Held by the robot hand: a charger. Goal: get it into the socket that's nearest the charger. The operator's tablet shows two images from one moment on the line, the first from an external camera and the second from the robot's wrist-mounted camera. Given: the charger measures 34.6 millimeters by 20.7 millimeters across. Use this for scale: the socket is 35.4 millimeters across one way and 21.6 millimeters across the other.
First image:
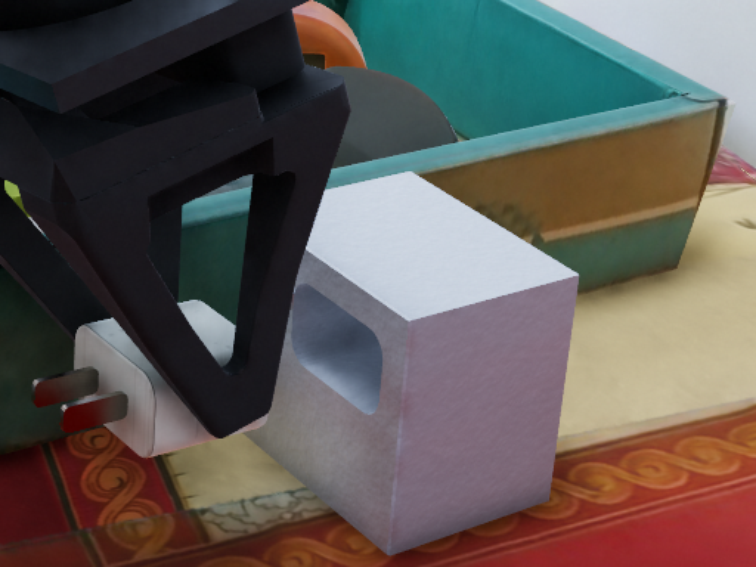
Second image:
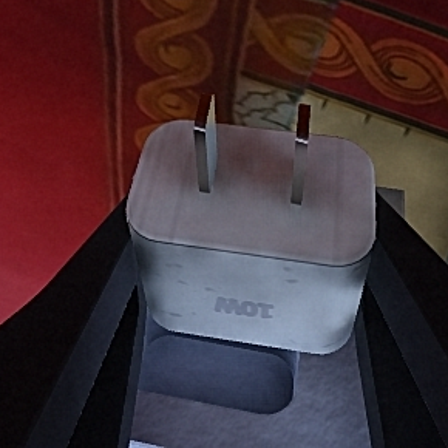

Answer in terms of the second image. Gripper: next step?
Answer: Move the charger 8.1 mm left. Then guide it straight in.

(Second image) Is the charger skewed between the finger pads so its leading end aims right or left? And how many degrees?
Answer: right, 0.6°

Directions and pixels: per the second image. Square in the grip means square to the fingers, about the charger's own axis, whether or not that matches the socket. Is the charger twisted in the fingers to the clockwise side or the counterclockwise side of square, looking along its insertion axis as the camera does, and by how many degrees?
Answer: the clockwise side, 7.7 degrees

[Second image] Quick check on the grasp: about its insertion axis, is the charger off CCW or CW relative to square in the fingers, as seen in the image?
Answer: CW
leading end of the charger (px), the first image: x=230, y=362
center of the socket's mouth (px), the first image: x=335, y=347
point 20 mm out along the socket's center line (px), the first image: x=262, y=367
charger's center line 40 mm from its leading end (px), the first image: x=72, y=400
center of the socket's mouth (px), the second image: x=209, y=341
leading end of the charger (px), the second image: x=251, y=282
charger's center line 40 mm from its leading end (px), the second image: x=252, y=142
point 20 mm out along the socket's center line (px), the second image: x=205, y=293
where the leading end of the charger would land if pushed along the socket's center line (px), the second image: x=250, y=340
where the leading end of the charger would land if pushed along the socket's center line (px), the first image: x=315, y=339

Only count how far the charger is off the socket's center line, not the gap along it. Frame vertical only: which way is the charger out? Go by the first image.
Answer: Toward the top
